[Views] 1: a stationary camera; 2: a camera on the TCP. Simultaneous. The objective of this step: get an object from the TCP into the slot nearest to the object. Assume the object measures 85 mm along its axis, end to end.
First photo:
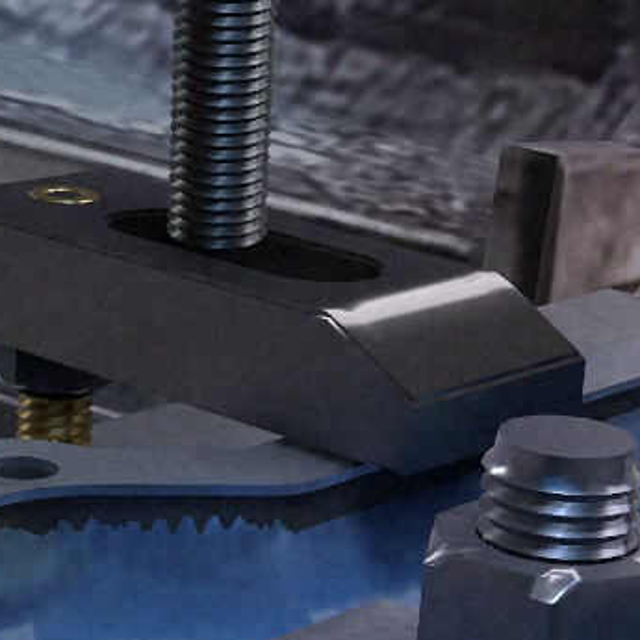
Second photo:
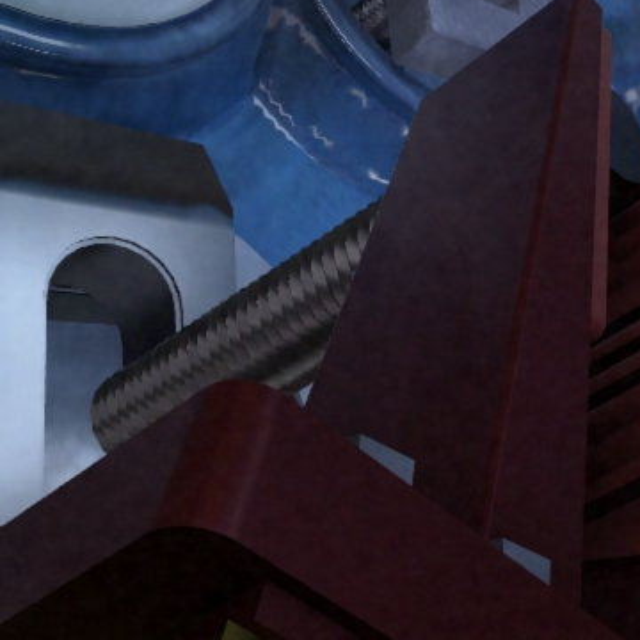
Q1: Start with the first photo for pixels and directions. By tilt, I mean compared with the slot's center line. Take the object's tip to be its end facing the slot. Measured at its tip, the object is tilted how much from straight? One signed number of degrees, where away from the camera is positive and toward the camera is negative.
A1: +9°
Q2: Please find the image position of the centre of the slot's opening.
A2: (239, 243)
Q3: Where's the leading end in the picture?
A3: (216, 229)
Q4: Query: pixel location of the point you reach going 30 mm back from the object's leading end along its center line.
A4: (224, 36)
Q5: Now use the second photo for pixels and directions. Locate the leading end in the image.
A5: (140, 420)
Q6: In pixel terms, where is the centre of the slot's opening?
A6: (116, 406)
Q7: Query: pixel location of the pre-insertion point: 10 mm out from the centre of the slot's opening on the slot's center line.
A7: (149, 385)
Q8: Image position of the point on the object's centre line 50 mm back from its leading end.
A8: (383, 270)
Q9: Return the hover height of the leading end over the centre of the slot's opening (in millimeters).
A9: 2 mm
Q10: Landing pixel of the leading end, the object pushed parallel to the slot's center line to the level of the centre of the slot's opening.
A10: (133, 424)
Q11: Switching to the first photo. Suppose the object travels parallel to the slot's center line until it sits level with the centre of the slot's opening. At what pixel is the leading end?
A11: (215, 242)
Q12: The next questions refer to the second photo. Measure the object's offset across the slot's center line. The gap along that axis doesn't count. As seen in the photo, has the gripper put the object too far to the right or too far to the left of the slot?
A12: It has put it too far to the right.
